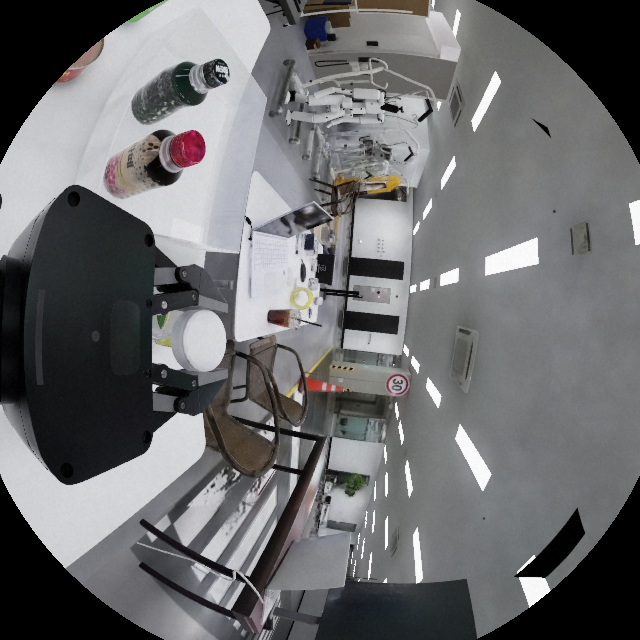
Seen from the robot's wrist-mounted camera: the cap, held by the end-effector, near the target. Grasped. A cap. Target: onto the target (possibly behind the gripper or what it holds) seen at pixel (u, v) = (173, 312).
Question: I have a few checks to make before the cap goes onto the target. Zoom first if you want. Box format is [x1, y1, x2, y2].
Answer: [100, 240, 270, 410]
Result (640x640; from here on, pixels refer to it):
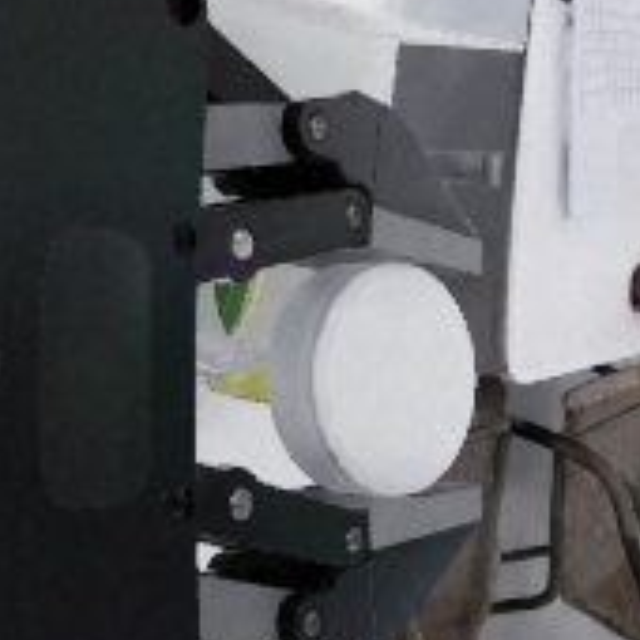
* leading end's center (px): (355, 378)
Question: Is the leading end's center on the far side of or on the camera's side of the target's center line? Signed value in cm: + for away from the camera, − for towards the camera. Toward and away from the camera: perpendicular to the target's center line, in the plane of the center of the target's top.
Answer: +0.45
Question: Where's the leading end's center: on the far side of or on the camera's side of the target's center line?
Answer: far side
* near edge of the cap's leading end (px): (265, 370)
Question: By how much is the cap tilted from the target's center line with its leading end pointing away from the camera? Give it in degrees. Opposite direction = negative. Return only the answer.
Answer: +8.8
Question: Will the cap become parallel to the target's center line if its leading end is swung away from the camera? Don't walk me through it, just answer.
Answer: no
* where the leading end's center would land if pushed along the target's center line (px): (282, 363)
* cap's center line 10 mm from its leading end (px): (395, 379)
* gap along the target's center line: 1.84 cm
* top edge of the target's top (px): (296, 176)
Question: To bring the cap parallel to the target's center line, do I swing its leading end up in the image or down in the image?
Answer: up
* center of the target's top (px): (278, 273)
